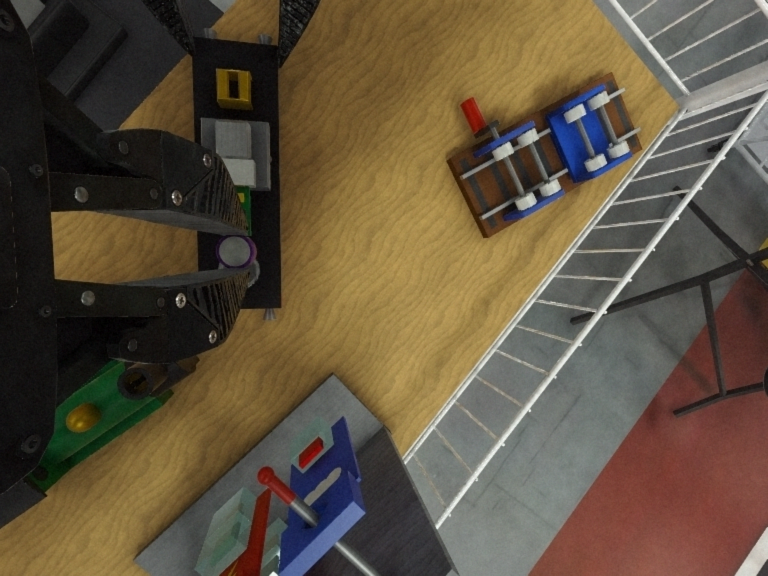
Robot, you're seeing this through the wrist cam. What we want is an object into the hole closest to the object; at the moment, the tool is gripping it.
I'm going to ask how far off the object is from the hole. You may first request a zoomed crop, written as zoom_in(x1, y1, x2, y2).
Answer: zoom_in(200, 200, 300, 300)
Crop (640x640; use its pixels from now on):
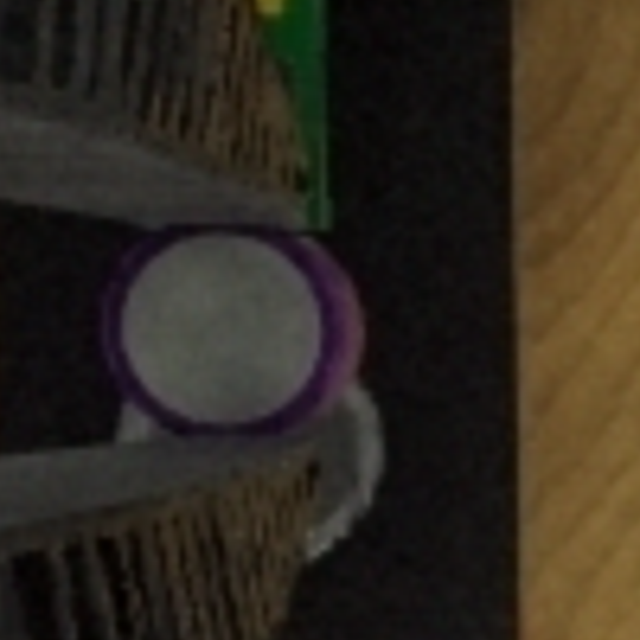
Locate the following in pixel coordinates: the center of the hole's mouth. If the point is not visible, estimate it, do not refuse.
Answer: [247, 449]
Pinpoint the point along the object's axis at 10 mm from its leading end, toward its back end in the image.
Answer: [222, 329]
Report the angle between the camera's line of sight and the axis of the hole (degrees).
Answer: 9
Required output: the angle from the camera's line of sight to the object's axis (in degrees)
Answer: 11
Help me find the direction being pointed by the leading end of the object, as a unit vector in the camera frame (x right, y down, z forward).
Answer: [-0.16, -0.08, 0.98]
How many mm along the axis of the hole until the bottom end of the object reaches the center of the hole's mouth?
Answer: Can't tell exactly from nearly end-on: roughly 22 to 48 mm. A look from the side would settle it.
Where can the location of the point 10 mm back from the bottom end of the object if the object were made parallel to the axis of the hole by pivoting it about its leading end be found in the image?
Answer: [228, 329]
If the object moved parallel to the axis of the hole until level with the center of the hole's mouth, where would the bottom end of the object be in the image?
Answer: [301, 335]
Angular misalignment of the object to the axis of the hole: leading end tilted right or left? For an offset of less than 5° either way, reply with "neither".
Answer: neither
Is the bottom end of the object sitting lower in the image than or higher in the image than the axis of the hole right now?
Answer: higher
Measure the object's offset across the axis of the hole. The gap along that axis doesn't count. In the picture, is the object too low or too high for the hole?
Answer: It's too high in the picture.
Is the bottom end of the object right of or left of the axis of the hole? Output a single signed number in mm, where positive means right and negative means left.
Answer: 5.0
